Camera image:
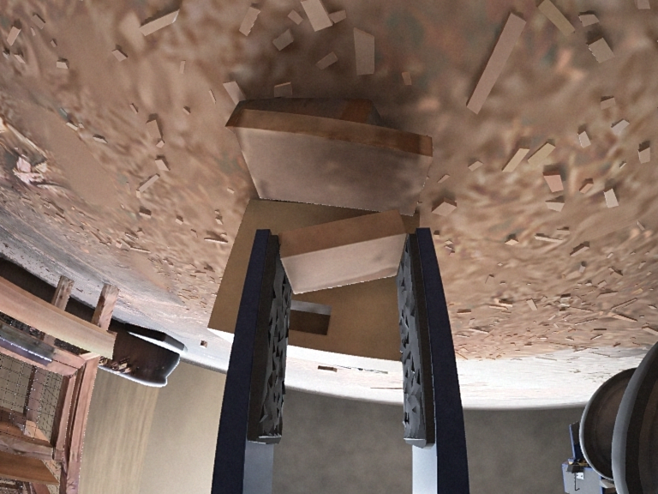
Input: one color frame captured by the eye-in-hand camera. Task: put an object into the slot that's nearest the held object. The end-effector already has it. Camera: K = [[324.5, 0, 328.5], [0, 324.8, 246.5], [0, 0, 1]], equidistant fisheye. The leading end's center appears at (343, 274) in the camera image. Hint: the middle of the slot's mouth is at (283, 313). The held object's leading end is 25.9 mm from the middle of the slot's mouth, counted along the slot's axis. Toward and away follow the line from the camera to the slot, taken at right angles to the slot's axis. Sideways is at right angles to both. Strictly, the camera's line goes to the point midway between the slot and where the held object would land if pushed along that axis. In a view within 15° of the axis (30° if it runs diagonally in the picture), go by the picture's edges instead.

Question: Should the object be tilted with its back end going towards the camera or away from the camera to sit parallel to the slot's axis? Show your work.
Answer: Leading end at (343, 274)
20 mm back along its center line: (337, 241)
If it were straight, that would be at (338, 244)
The difference has a component of 3.4 px away from the camera
At about 3.34 px/mm, that's 3.4 / 3.34 = 1.0 mm
Its back end leans asin(1.0 / 20) = 3° that way, so its leading end points towards the camera
Answer: towards
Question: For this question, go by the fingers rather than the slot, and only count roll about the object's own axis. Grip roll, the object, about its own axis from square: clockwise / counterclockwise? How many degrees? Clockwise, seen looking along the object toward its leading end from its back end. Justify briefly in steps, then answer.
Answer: Across its leading end, its midline runs from (293, 284) to (393, 264)
Square in the fingers, that would run from (293, 276) to (395, 272)
So it's rolled about 10° counterclockwise
Answer: counterclockwise, 10°
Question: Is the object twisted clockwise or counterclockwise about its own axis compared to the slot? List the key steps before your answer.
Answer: Across its leading end, its midline runs from (293, 284) to (393, 264)
Matched to the slot, that would run from (294, 269) to (395, 280)
So it's rolled about 20° counterclockwise
Answer: counterclockwise
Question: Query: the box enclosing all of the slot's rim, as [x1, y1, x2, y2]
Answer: [236, 292, 332, 335]
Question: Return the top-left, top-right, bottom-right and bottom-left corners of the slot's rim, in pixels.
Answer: (244, 292), (332, 305), (326, 335), (236, 319)
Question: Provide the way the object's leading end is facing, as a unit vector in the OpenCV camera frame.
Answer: [0.12, 0.52, 0.85]
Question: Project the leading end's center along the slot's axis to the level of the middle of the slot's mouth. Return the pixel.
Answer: (348, 301)
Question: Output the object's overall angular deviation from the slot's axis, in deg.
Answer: 3°
